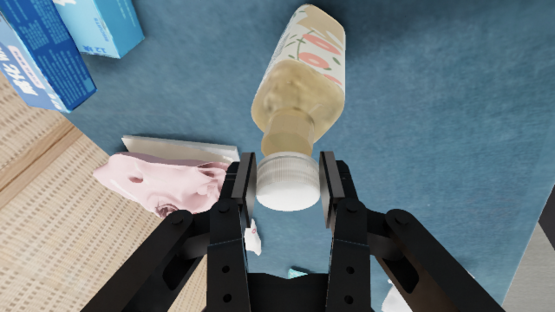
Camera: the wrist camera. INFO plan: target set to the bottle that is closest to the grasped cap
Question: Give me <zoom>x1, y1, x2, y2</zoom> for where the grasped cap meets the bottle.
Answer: <zoom>240, 100, 360, 220</zoom>
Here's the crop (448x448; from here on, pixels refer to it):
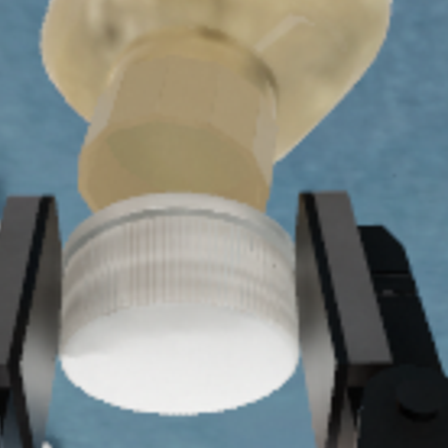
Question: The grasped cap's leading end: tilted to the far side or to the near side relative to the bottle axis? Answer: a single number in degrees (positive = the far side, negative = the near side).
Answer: -6
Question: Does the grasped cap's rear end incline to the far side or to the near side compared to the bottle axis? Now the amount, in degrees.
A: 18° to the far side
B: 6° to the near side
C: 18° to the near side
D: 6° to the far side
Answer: D
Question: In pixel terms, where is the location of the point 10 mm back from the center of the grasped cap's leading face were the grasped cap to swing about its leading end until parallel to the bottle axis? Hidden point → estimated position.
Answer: (167, 310)
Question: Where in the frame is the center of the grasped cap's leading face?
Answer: (177, 263)
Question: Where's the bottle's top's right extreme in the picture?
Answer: (267, 209)
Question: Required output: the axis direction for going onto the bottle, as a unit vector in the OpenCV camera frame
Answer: [0.18, -0.70, 0.69]
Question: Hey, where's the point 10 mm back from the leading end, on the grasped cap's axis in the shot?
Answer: (178, 316)
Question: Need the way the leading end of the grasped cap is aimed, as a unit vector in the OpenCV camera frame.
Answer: [0.02, -0.79, 0.61]
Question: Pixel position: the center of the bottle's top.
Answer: (171, 189)
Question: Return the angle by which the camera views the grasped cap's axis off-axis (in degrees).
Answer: 56
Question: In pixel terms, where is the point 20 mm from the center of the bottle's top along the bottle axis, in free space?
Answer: (150, 279)
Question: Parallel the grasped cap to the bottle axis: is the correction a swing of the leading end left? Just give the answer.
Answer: No
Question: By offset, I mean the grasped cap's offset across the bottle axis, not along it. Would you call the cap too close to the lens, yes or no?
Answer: No
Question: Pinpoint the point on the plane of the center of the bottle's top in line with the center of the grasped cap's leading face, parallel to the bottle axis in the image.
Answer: (186, 219)
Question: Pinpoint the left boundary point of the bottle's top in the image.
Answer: (76, 168)
